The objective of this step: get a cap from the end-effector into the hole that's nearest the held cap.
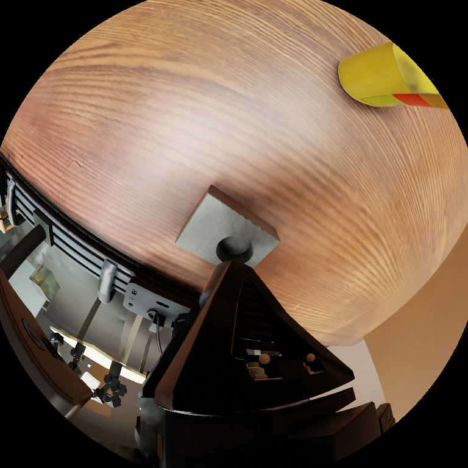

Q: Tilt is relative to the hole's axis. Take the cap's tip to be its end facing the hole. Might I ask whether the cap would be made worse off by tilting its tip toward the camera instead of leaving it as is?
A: No
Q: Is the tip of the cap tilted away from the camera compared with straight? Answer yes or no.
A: yes
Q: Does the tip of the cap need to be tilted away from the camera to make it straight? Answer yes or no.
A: no
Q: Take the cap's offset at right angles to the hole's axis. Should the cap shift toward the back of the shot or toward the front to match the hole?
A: Toward the back
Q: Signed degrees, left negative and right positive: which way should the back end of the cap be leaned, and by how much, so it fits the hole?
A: +12°
